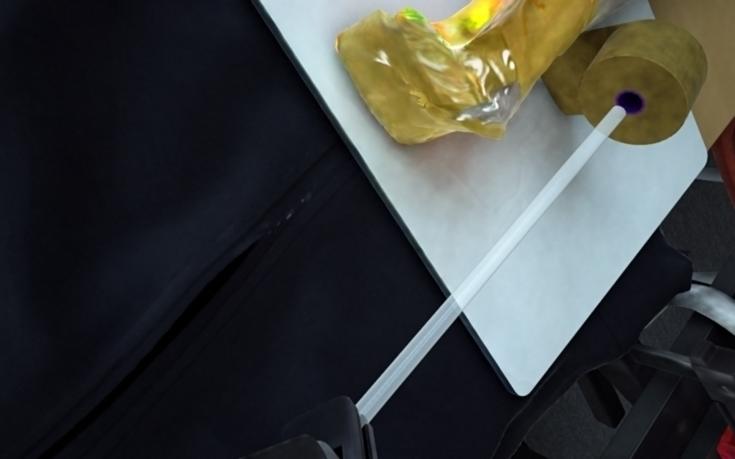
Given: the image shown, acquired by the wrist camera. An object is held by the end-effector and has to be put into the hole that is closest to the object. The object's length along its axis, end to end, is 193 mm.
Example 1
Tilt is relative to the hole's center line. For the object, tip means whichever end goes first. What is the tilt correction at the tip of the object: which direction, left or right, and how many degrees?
Left, 6.3°
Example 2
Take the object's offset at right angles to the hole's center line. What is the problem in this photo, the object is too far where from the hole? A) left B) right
A
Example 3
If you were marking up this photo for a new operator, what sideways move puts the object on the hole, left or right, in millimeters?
Right, 1.9 mm
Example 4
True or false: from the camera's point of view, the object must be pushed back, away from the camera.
False
